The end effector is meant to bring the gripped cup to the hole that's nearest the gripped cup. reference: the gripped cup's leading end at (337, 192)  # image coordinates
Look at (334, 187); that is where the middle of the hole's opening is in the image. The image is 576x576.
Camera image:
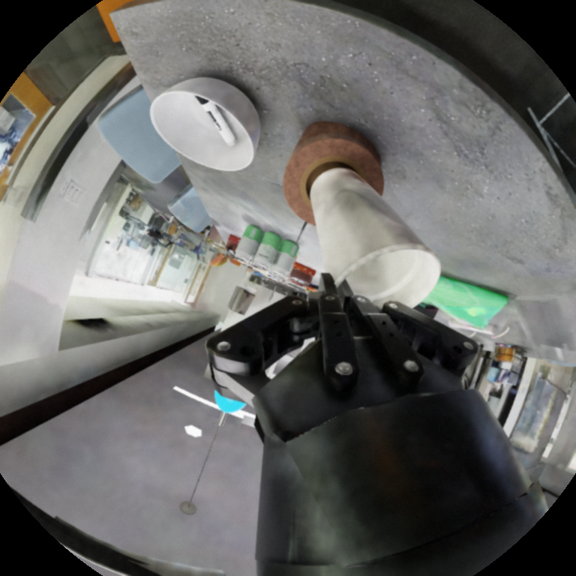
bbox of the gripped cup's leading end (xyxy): [310, 167, 363, 214]
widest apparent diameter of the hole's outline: 56 px
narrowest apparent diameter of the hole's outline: 50 px
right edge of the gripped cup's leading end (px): (363, 185)
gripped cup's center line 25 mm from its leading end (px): (343, 203)
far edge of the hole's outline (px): (339, 211)
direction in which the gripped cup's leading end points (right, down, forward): [-0.11, -0.78, 0.62]
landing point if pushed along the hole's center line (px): (335, 186)
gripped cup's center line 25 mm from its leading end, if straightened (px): (339, 202)

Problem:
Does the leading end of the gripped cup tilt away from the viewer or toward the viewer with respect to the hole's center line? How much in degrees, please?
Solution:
5 degrees toward

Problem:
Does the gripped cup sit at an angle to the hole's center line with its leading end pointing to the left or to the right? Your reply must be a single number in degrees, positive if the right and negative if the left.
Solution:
-9

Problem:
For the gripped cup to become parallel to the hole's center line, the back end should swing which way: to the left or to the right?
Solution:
left
